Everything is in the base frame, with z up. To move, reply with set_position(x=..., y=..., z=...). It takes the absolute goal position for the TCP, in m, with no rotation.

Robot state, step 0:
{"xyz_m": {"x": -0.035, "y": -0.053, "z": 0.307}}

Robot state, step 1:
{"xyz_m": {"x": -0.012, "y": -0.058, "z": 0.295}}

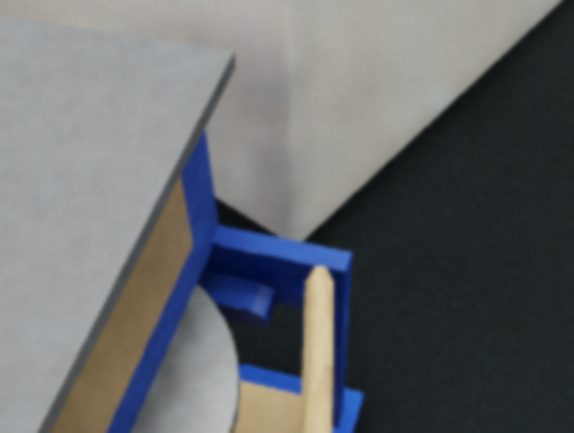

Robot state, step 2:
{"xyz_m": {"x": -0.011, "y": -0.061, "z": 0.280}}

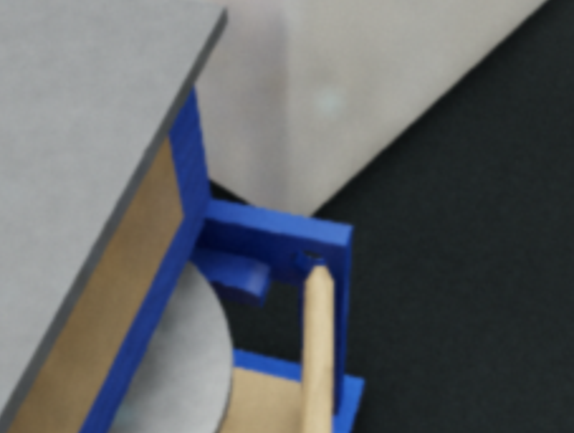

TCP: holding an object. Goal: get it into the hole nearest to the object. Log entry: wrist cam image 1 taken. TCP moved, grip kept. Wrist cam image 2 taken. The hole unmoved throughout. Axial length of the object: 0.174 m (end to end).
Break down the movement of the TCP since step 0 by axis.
{"x": 0.024, "y": -0.008, "z": -0.027}
